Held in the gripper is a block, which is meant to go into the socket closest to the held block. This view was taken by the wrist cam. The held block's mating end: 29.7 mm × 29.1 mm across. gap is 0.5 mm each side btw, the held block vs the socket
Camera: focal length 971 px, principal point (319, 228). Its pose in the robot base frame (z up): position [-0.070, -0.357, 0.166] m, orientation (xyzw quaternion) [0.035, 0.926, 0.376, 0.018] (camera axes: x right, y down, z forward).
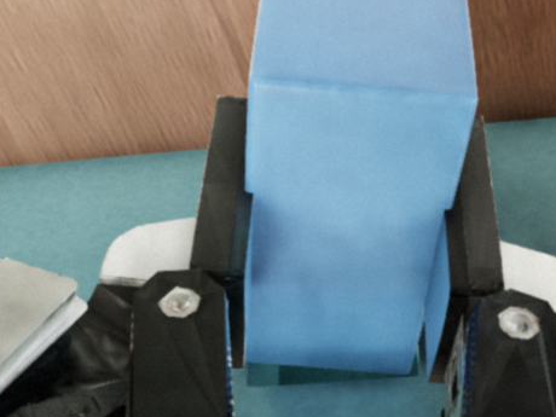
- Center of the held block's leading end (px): (328, 302)
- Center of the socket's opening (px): (332, 313)
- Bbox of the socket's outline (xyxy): [245, 246, 421, 388]
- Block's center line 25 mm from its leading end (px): (340, 204)
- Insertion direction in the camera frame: [0.12, 0.71, 0.69]
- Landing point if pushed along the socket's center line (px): (330, 313)
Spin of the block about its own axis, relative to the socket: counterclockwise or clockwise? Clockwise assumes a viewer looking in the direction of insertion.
Clockwise
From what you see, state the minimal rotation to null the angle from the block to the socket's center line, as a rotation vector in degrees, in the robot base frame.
[2, 0, 11]
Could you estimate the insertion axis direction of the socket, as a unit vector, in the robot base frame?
[-0.04, 1.00, 0.00]
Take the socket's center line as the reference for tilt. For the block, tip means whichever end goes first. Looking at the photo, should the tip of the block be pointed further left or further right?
It should be pointed further right.
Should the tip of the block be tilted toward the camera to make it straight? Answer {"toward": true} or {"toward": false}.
{"toward": true}
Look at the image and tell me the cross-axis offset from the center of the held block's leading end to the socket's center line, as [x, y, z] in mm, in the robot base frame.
[-0.4, 0.0, 0.0]
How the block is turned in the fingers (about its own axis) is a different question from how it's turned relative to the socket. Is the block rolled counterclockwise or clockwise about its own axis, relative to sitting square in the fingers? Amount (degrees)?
1° clockwise
